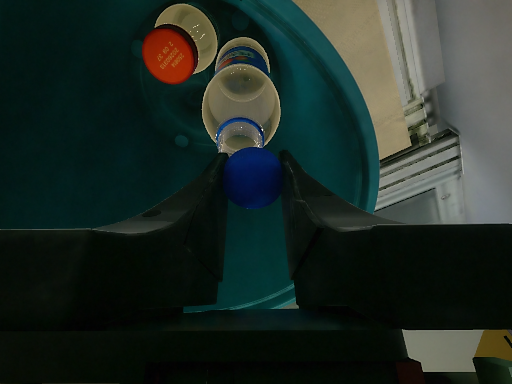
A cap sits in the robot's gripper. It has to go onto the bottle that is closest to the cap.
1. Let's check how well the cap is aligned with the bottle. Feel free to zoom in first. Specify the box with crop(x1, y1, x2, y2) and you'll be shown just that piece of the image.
crop(210, 90, 330, 210)
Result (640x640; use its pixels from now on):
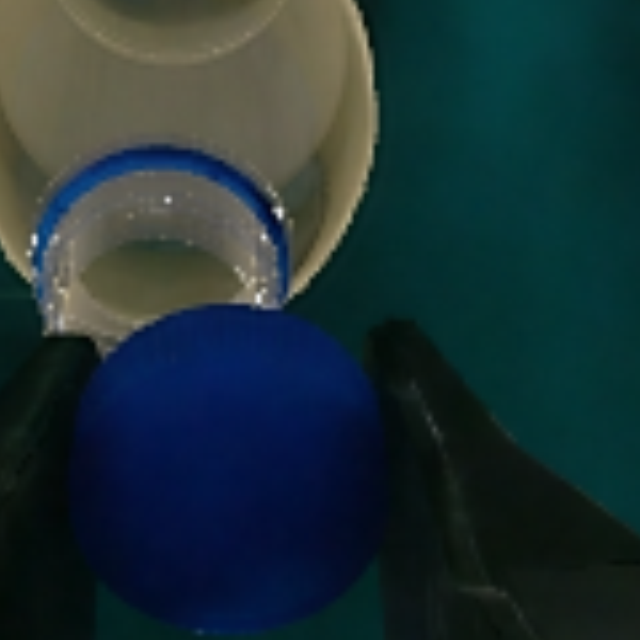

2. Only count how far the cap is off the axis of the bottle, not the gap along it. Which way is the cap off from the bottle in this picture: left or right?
right

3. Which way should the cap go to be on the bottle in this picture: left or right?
left

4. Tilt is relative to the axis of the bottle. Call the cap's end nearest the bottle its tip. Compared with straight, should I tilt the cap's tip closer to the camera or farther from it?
Closer to the camera.

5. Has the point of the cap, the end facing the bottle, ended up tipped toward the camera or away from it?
Away from it

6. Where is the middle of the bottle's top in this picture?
[159, 328]

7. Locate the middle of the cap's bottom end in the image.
[229, 444]

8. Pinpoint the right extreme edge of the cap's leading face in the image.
[382, 445]

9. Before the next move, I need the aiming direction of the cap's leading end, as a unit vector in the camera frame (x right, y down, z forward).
[-0.02, -0.57, 0.82]

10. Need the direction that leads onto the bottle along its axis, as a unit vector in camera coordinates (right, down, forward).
[-0.03, -0.62, 0.78]

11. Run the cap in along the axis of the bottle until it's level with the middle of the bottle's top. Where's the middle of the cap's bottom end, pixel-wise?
[224, 327]

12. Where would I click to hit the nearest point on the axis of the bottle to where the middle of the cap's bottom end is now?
[155, 445]
